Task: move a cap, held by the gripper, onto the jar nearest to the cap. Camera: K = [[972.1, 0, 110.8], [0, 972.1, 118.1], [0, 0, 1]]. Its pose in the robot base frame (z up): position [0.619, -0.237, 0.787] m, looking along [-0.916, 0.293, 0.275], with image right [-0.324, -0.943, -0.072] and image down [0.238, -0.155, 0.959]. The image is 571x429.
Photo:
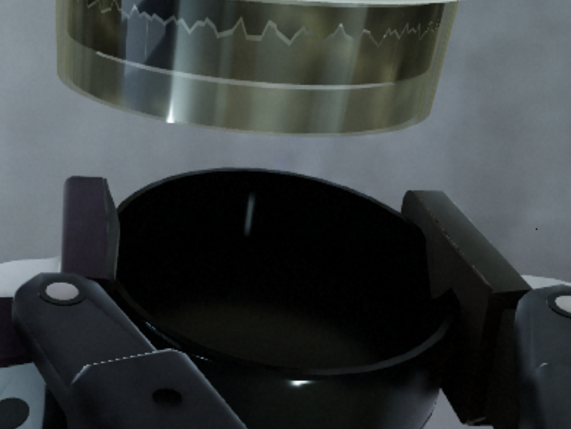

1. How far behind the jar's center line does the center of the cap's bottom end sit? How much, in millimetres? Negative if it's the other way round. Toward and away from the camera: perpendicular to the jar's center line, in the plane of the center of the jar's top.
+14
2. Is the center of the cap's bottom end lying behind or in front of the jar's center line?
behind
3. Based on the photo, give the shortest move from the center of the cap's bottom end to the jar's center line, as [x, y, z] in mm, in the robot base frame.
[14.8, 5.9, 0.0]
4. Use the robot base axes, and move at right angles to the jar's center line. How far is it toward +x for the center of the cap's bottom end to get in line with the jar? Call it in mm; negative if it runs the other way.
+15
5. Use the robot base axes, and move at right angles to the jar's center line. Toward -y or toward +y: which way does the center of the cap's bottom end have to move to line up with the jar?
+y
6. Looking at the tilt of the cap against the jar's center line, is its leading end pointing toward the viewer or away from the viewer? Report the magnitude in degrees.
toward, 10.5 degrees
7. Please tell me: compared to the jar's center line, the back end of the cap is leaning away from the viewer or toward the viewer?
away
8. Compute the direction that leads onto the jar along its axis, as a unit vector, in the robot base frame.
[0.00, 0.00, -1.00]
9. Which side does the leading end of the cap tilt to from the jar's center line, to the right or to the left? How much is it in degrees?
right, 1.4 degrees
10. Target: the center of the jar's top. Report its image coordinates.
(240, 82)
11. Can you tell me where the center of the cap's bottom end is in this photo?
(276, 254)
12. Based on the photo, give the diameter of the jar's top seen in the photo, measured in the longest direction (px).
376 px
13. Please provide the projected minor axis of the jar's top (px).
87 px
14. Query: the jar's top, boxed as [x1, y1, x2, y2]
[56, 43, 431, 137]
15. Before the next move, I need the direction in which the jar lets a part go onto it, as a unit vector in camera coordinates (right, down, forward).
[0.07, -0.96, -0.27]
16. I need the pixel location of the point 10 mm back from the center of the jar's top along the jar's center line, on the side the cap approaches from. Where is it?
(232, 154)
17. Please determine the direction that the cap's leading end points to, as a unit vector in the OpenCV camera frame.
[0.06, -0.89, -0.45]
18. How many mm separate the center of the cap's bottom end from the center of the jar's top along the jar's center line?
29 mm
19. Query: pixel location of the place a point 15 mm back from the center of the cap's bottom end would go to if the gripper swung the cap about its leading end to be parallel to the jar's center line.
(265, 342)
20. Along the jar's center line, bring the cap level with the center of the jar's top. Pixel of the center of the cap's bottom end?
(300, 67)
